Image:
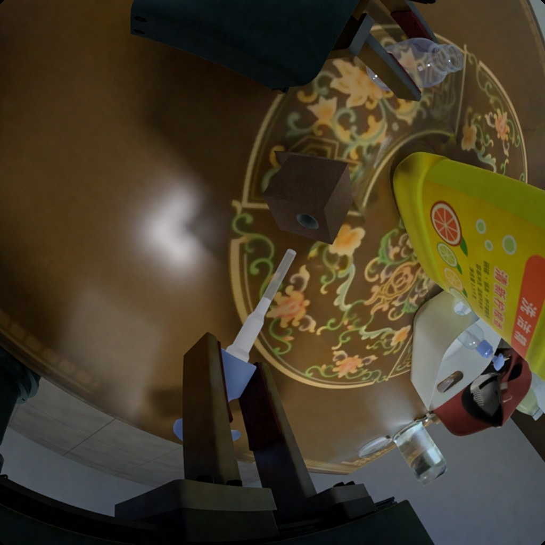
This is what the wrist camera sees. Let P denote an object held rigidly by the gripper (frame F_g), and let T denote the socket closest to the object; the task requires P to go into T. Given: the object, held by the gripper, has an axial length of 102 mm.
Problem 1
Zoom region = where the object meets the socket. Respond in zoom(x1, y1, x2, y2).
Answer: zoom(250, 180, 380, 310)
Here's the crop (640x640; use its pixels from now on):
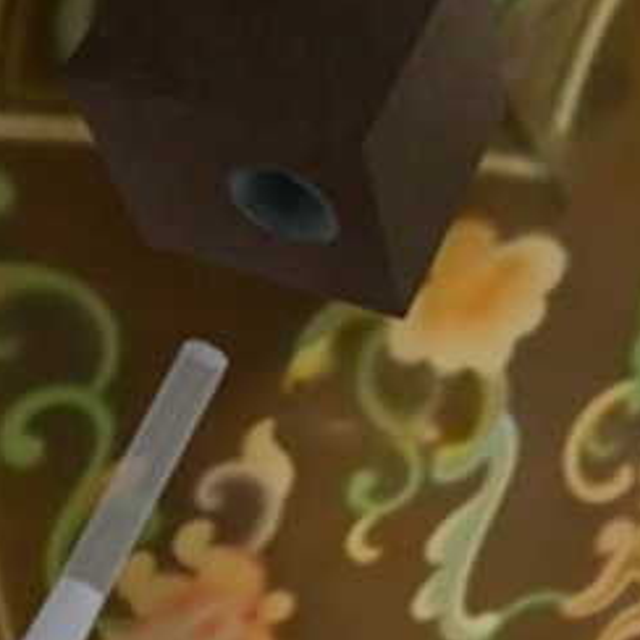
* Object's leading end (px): (206, 354)
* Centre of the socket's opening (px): (281, 204)
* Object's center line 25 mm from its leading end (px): (92, 568)
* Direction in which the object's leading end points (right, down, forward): [0.45, -0.84, 0.31]
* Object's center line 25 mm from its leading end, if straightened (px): (86, 567)
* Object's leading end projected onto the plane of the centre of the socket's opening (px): (266, 244)
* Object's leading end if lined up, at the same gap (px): (217, 319)
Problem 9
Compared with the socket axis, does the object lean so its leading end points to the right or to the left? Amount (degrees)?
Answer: Left, 1°
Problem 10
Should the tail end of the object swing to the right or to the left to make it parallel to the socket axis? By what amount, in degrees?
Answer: Left, 1°
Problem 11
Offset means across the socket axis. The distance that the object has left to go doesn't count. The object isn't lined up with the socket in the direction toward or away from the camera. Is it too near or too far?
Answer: Too far
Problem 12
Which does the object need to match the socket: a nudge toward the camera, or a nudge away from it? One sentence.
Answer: It needs a nudge toward the camera.
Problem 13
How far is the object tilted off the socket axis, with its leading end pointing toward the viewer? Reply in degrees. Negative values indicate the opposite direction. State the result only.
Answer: -2
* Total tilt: 3°
